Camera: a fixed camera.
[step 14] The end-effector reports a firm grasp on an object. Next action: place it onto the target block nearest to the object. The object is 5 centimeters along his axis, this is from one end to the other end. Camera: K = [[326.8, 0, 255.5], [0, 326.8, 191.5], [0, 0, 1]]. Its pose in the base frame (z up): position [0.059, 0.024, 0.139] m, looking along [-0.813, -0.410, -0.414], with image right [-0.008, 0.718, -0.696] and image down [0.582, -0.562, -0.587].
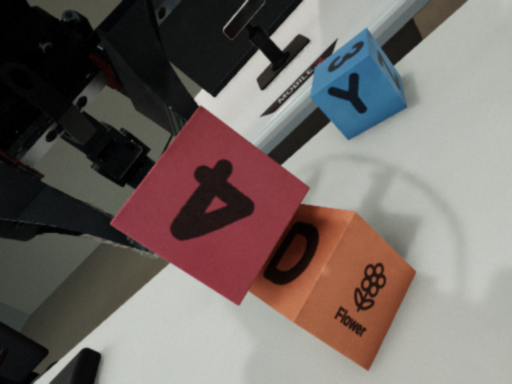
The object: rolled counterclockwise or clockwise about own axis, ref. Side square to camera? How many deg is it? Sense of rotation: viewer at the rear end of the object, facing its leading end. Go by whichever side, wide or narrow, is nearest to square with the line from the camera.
Counterclockwise, 8°
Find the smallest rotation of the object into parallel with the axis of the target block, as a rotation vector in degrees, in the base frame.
[-10, 10, 0]
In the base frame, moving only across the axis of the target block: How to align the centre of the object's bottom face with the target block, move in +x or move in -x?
-x
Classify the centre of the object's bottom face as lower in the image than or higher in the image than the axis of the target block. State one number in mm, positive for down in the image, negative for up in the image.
5.6
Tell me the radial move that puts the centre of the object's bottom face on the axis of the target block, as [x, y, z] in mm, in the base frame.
[-3.1, 4.6, 0.0]
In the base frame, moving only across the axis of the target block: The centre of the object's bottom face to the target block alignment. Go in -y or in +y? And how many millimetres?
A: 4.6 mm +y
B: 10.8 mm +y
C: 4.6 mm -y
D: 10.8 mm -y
A
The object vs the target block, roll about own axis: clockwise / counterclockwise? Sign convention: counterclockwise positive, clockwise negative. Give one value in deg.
1
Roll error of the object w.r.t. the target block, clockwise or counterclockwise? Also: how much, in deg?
Counterclockwise, 1°
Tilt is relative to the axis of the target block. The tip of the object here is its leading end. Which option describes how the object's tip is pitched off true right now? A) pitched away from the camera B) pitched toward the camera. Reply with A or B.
B
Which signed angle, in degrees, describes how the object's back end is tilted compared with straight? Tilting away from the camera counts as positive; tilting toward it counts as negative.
+14°
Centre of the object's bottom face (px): (256, 241)
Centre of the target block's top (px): (289, 250)
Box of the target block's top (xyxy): [235, 201, 356, 323]
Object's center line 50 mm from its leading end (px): (157, 173)
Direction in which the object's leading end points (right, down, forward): [0.80, 0.58, 0.18]
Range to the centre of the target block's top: 15.2 cm
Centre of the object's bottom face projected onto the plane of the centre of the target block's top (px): (282, 260)
